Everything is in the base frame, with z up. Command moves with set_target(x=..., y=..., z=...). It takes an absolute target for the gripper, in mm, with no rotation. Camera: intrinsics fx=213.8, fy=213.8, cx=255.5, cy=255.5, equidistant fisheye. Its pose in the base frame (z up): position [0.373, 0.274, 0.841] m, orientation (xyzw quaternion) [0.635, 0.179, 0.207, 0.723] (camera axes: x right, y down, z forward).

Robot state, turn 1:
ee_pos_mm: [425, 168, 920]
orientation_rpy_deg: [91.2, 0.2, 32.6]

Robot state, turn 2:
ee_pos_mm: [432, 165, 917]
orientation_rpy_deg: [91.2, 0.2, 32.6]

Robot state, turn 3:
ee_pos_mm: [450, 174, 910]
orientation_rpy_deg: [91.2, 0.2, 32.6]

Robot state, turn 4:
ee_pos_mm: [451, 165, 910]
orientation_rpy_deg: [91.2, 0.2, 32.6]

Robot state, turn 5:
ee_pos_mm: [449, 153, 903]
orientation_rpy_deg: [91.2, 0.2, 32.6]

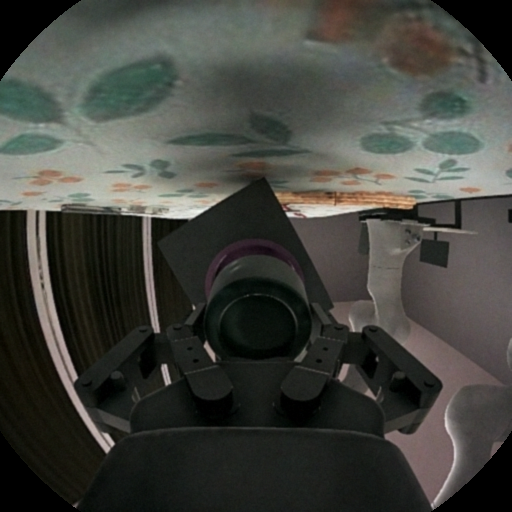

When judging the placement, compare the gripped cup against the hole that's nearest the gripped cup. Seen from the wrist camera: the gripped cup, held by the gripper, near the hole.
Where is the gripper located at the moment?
[449, 153, 903]
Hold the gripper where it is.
set_target(x=449, y=153, z=903)
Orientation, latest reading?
[91.2, 0.2, 32.6]
